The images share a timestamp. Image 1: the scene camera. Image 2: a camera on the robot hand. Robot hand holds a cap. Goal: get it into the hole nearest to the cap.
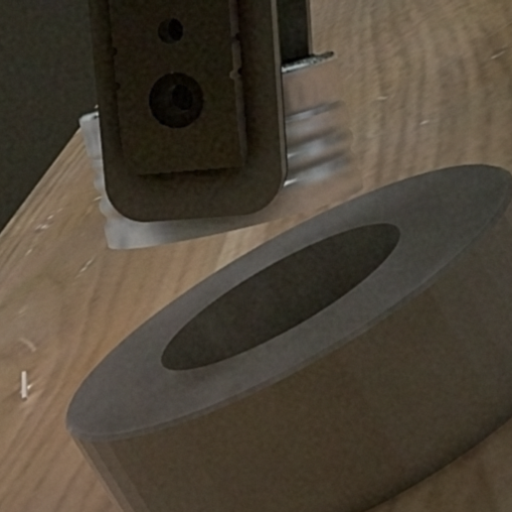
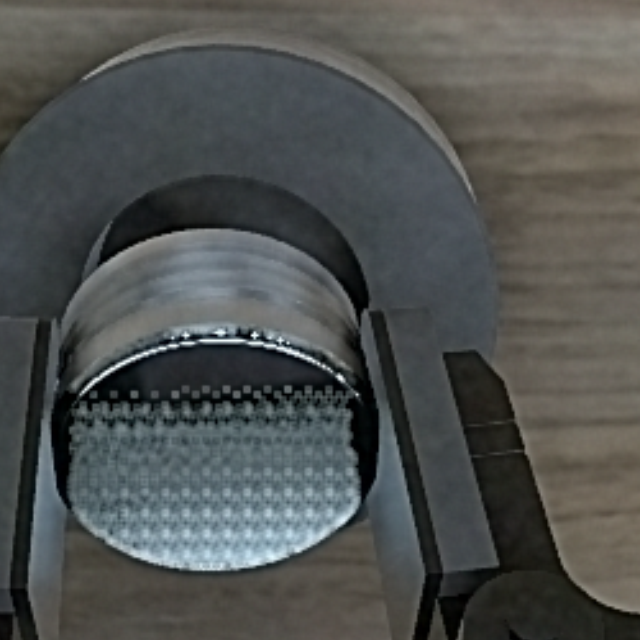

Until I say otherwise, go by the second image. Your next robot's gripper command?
Tilt the cap's back end 12.7° left and 13.0° towards the camera, pivoting on its leading end. Then guide it straight in.
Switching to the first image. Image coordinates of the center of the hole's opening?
(277, 295)
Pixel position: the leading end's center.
(234, 216)
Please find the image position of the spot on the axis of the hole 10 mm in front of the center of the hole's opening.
(242, 234)
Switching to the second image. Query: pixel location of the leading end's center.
(209, 356)
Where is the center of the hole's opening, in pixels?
(223, 316)
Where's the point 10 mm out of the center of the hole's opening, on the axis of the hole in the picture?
(214, 345)
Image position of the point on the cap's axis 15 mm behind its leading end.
(214, 441)
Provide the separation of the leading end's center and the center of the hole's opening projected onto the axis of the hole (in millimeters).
12.8 mm
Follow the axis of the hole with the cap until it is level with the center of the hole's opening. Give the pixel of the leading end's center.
(222, 318)
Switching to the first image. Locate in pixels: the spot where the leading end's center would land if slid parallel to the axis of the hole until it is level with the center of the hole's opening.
(279, 295)
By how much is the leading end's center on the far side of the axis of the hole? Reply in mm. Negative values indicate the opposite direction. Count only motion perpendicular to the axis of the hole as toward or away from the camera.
-0.2
